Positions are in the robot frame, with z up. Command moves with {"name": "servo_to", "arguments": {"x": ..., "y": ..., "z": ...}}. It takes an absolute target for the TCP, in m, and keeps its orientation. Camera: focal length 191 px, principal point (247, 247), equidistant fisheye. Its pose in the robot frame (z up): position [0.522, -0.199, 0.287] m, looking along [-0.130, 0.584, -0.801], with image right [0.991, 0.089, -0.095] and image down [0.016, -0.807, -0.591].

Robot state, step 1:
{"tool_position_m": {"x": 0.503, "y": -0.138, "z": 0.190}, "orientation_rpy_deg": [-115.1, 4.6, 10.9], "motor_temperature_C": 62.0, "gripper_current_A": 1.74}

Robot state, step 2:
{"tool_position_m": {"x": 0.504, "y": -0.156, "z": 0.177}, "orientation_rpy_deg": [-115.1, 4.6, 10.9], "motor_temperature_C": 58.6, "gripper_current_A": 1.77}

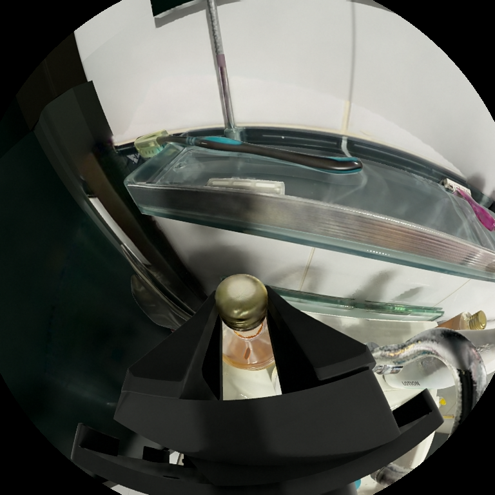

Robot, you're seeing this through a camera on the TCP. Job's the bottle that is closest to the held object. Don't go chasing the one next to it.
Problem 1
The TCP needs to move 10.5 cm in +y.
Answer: {"name": "servo_to", "arguments": {"x": 0.504, "y": -0.051, "z": 0.177}}

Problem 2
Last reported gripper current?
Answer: 1.77 A
